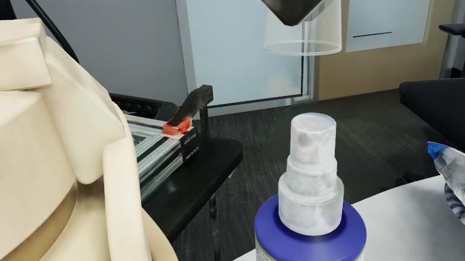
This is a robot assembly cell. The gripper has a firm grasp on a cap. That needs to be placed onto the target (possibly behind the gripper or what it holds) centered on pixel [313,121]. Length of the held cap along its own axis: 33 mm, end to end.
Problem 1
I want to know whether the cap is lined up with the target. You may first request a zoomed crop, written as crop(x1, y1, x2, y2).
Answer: crop(230, 10, 410, 190)
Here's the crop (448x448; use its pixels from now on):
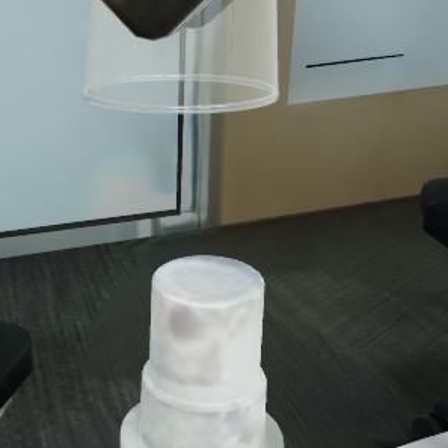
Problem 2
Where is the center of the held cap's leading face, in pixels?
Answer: (178, 95)
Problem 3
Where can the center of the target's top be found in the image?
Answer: (208, 278)
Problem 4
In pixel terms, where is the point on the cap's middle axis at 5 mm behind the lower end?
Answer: (179, 59)
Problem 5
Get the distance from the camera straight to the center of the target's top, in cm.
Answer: 14.6 cm
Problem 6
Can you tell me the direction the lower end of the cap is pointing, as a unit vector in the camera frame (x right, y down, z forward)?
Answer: [0.03, 0.92, 0.38]
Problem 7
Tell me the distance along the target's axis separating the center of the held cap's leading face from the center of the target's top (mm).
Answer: 30
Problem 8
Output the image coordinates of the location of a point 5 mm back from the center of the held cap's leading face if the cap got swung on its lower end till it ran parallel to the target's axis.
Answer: (179, 59)
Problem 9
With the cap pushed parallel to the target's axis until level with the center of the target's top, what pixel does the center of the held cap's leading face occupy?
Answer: (173, 281)
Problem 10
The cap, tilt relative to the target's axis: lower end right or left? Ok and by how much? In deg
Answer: 1° left
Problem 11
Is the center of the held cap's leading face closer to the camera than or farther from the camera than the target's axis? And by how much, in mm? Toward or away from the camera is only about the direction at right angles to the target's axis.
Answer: 2 mm closer
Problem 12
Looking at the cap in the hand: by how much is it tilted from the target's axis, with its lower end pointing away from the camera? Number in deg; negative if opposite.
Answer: -6
